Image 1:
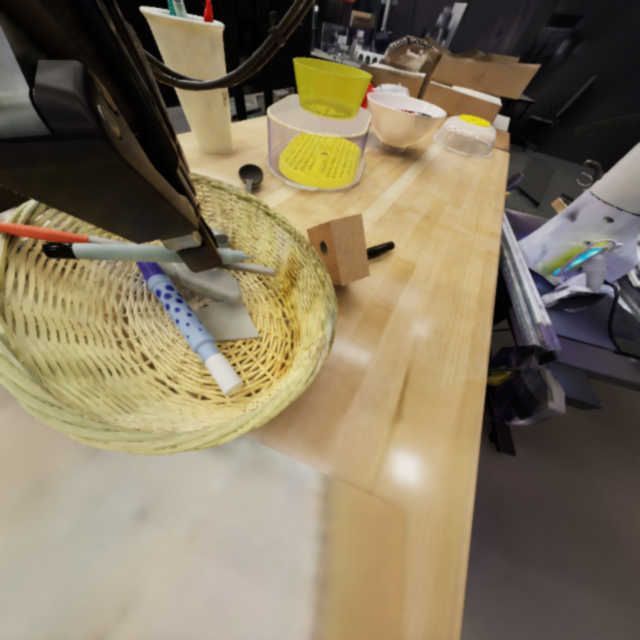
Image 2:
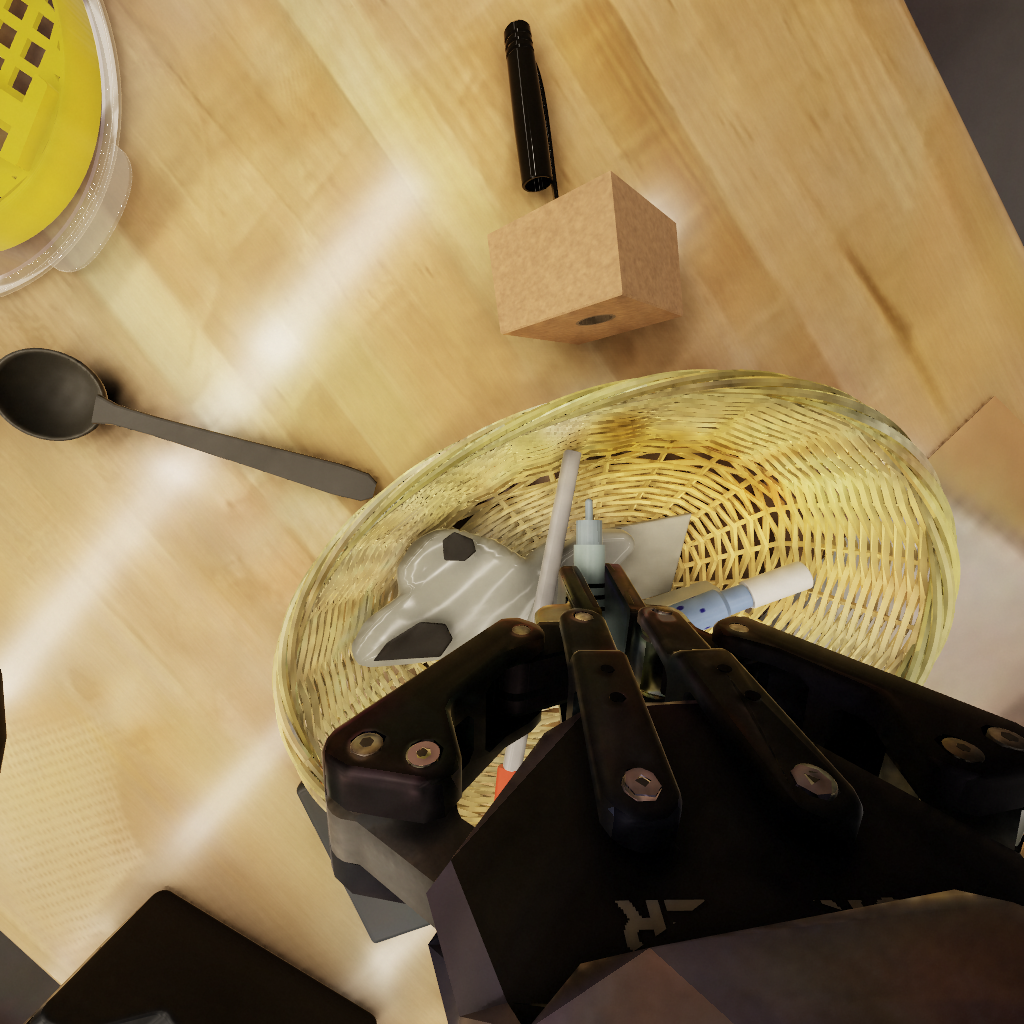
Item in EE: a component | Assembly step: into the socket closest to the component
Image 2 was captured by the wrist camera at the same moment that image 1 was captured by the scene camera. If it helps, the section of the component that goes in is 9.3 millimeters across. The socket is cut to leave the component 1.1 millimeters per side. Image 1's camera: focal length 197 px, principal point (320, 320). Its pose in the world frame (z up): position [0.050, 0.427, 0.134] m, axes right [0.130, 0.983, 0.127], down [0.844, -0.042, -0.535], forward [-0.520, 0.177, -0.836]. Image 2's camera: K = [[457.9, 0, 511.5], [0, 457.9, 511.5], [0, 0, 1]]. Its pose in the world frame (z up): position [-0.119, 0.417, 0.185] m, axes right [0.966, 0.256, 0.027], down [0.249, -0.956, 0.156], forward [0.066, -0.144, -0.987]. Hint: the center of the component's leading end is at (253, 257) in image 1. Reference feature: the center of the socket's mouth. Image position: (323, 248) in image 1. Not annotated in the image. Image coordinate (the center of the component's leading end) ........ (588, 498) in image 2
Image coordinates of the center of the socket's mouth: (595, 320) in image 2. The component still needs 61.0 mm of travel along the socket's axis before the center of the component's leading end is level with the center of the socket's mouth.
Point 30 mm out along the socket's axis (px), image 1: (293, 256)
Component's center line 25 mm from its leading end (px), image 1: (219, 256)
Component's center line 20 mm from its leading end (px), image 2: (589, 553)
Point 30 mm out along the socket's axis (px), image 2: (605, 408)
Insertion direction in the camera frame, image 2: [-0.14, -0.98, -0.16]
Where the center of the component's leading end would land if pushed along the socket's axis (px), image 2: (568, 323)
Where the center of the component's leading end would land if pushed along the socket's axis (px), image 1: (318, 240)
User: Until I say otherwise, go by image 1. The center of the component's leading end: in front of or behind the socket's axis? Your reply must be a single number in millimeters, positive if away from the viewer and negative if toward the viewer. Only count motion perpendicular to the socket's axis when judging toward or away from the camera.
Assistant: +6
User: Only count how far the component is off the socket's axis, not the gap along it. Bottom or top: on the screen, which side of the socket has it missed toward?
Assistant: top
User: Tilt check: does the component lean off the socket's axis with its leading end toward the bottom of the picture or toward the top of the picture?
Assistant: Down
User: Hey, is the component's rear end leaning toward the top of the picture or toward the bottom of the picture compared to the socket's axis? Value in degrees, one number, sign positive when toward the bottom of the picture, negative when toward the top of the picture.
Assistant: -16
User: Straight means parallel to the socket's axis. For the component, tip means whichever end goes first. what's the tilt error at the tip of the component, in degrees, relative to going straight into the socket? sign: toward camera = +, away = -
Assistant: -3°
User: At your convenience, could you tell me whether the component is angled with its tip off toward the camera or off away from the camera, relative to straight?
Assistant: Away
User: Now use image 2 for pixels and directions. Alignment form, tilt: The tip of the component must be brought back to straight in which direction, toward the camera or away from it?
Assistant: The tip must be brought back 15° toward the camera.
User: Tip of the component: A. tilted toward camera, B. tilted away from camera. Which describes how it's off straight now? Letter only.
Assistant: B
